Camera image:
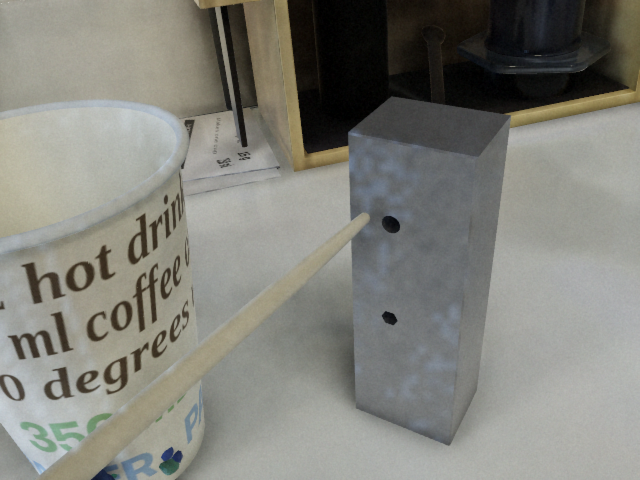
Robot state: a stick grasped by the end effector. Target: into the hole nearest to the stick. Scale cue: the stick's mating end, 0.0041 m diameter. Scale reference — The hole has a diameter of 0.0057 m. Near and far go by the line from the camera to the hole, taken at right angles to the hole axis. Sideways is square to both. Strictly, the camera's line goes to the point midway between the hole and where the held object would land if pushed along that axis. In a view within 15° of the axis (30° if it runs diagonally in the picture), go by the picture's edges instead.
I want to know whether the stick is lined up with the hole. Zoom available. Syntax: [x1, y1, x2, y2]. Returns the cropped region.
[310, 160, 420, 270]
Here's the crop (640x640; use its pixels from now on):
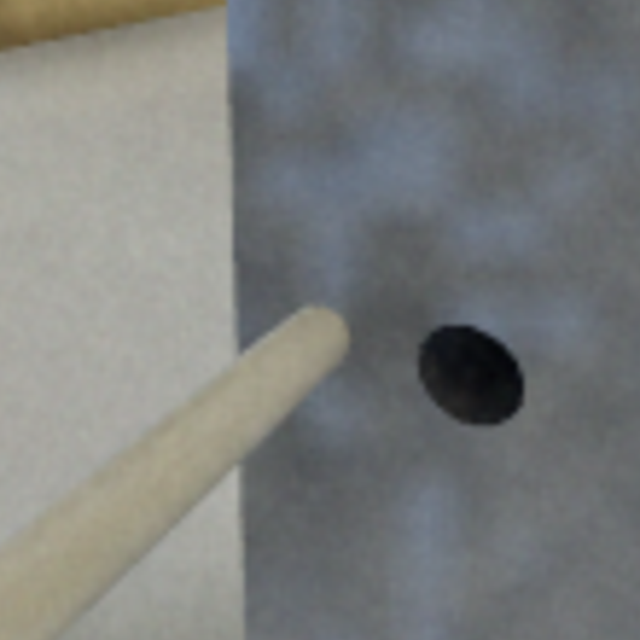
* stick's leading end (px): x=321, y=334
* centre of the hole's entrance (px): x=470, y=376
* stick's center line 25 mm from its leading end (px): x=106, y=521
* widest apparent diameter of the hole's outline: 117 px
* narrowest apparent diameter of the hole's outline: 89 px
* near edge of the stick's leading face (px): x=341, y=312
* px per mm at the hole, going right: 20.4
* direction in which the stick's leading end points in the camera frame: [0.43, -0.35, 0.83]
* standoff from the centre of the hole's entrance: 2.9 mm
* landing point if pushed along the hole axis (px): x=347, y=306
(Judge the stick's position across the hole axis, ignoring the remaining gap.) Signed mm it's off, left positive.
6.8 mm
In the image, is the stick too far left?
Yes
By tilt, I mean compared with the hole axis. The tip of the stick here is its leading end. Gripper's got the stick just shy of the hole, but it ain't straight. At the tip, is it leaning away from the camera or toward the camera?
Away
